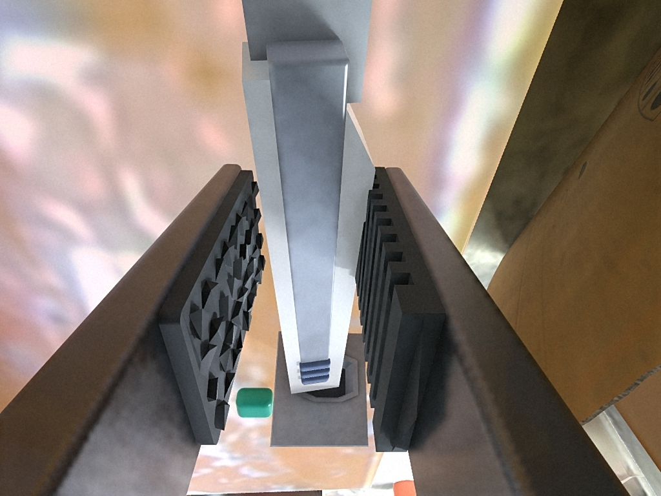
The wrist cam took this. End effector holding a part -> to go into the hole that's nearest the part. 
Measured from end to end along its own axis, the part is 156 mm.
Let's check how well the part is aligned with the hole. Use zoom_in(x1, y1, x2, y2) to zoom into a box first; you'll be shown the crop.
zoom_in(230, 290, 370, 430)
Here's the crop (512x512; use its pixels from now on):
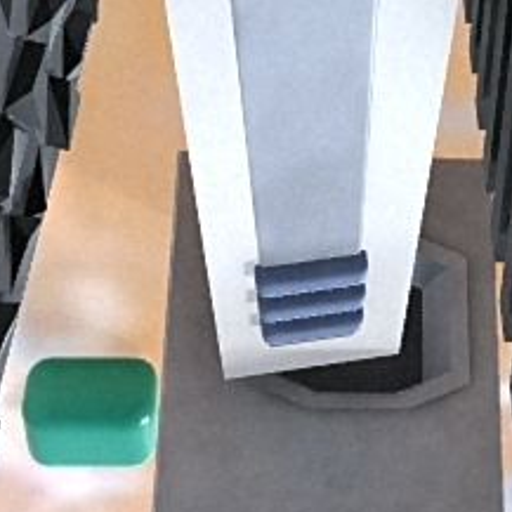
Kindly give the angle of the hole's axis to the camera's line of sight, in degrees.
7
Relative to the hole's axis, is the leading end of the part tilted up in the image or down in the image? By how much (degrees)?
12° down
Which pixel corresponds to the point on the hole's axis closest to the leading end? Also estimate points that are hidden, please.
(362, 313)
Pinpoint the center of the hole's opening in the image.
(359, 317)
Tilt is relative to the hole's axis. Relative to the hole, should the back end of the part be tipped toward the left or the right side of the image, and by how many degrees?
Toward the right side, 4 degrees
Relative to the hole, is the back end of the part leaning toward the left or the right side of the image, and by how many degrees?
Toward the left side, 4 degrees
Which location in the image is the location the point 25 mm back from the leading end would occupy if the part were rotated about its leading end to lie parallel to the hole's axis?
(321, 294)
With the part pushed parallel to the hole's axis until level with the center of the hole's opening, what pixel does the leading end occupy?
(304, 323)
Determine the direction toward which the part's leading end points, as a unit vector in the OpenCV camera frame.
[-0.03, 0.61, 0.79]
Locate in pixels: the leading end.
(306, 319)
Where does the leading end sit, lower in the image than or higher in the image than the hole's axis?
Lower
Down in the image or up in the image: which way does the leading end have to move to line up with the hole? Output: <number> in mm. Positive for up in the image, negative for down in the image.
0.7
